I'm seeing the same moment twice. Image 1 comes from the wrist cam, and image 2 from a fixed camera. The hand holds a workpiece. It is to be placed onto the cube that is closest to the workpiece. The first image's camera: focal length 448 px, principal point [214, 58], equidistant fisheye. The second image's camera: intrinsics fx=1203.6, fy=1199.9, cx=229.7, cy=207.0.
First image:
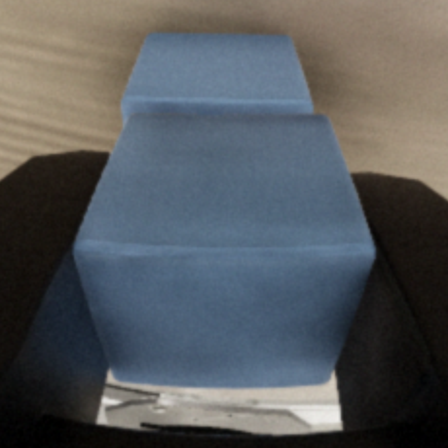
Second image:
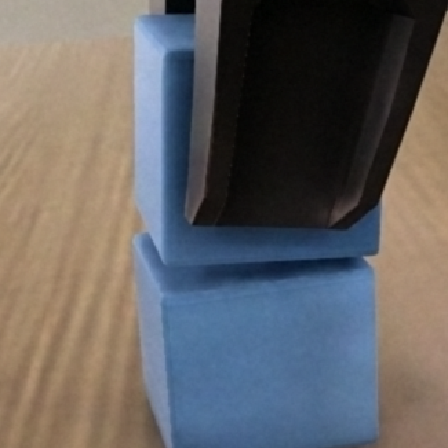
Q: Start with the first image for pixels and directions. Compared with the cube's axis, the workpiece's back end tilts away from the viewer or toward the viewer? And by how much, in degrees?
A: 5° toward

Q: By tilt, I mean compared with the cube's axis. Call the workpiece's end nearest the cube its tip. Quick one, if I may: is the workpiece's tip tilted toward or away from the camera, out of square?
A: Away

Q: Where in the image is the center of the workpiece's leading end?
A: [227, 190]

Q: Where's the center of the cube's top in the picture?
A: [214, 177]

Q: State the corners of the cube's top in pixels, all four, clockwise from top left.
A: [116, 99], [316, 105], [294, 234], [135, 229]

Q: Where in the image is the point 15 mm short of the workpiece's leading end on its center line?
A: [226, 261]

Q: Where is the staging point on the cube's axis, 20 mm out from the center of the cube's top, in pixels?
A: [208, 277]

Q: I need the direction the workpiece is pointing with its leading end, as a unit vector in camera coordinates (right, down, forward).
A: [0.03, -0.38, 0.93]

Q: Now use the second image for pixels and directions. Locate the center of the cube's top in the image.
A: [245, 247]

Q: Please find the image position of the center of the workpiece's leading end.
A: [249, 227]

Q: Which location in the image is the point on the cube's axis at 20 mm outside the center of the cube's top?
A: [235, 108]

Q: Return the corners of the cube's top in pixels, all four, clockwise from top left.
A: [130, 230], [317, 205], [377, 266], [158, 297]

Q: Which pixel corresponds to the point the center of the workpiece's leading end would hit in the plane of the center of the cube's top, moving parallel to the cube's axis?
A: [251, 251]

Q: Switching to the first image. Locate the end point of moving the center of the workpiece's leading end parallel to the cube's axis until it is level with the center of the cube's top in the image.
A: [227, 176]
